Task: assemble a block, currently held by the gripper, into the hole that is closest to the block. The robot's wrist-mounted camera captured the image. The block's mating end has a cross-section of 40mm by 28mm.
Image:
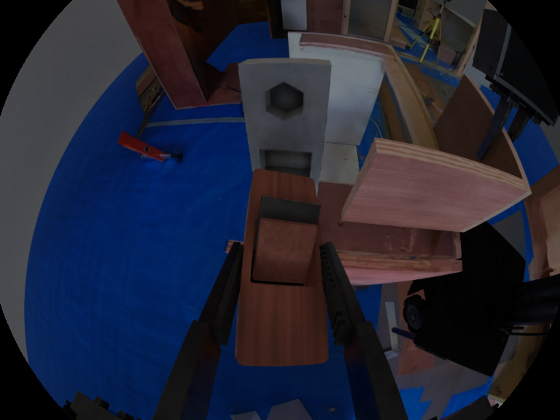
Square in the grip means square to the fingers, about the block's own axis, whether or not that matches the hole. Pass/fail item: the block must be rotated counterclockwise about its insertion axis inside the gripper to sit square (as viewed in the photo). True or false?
True
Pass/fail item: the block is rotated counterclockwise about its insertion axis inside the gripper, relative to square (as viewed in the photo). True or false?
False
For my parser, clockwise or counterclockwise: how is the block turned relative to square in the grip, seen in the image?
clockwise
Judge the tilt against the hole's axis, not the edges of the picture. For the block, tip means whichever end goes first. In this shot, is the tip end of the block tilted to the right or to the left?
It's tilted to the left.
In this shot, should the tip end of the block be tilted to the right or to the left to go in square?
It should be tilted to the right.
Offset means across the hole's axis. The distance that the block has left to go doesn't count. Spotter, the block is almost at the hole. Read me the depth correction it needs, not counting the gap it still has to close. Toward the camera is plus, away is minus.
-3.2 mm
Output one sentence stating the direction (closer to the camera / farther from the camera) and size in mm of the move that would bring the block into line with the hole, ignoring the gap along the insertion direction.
Move it 3.2 mm farther from the camera.
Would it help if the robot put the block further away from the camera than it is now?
Yes
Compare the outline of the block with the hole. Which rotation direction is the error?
Clockwise
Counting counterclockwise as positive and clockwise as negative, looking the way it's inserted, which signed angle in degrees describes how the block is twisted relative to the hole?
-15°
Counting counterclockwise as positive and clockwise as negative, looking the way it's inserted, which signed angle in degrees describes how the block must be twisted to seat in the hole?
15°
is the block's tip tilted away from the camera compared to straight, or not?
no
